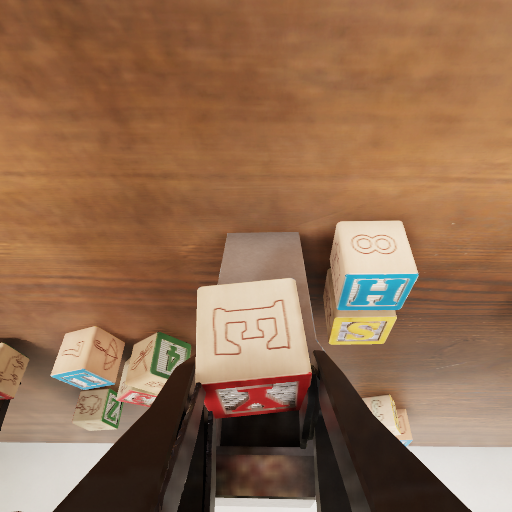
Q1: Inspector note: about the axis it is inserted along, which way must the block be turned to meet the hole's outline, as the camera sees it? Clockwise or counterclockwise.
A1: clockwise

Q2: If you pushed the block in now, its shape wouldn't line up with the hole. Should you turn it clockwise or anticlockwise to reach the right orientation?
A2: Turn it clockwise.

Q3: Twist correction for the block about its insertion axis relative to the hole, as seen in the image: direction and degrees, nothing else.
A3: clockwise 6°

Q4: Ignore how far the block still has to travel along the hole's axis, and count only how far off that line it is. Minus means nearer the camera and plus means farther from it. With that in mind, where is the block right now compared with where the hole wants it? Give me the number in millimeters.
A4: +6.6 mm

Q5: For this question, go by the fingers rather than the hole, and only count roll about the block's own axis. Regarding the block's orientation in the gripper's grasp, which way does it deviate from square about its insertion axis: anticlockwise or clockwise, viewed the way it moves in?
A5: Anticlockwise

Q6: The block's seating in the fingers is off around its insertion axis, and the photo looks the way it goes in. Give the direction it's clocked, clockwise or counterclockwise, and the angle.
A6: counterclockwise, 6°
